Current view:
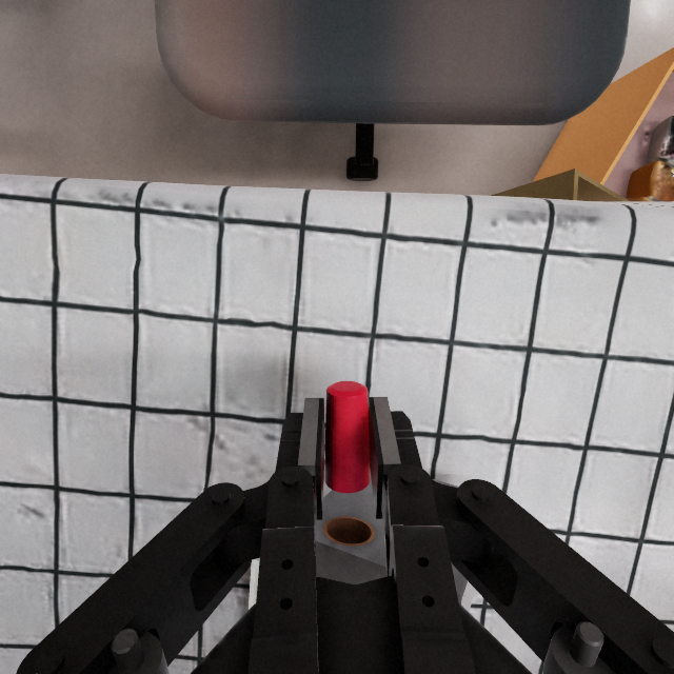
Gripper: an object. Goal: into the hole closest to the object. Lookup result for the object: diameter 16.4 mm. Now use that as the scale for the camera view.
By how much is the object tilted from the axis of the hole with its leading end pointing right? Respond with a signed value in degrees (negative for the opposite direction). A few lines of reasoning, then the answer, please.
Leading end at x=347, y=480
30 mm back along its center line: x=346, y=404
If it were straight, that would be at x=355, y=401
The difference has a component of 7.7 px left
At about 2.87 px/mm, that's 7.7 / 2.87 = 2.7 mm
Its tail end leans asin(2.7 / 30) = 5° that way, so its leading end points right
=> +5

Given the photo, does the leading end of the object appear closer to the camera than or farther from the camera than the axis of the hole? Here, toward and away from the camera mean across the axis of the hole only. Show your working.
Leading end at x=347, y=480, hole at x=349, y=530
Gap along the axis ≈ 23.0 mm
Pushed straight in, it lands at x=341, y=538
Its miss has a component of 8.7 px closer to the camera
Scale that way ≈ 1.51 px/mm
Offset = 8.7 / 1.51 = 5.8 mm
=> closer

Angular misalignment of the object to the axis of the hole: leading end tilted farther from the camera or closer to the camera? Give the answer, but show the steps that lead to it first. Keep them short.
If it were straight, the object would be seen about 64° from end-on
It's seen about 57° from end-on
Its tail end leans 64 - 57 = 7° closer to the camera, so its leading end points farther from the camera
=> farther

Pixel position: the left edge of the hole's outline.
x=326, y=527

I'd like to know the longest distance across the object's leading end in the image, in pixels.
45

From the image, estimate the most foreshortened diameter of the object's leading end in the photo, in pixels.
26

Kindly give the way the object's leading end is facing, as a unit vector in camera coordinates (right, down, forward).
[0.01, 0.96, 0.29]

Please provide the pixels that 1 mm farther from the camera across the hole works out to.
1.5

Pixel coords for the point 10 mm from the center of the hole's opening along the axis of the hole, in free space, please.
x=351, y=506

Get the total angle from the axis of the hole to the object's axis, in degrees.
8
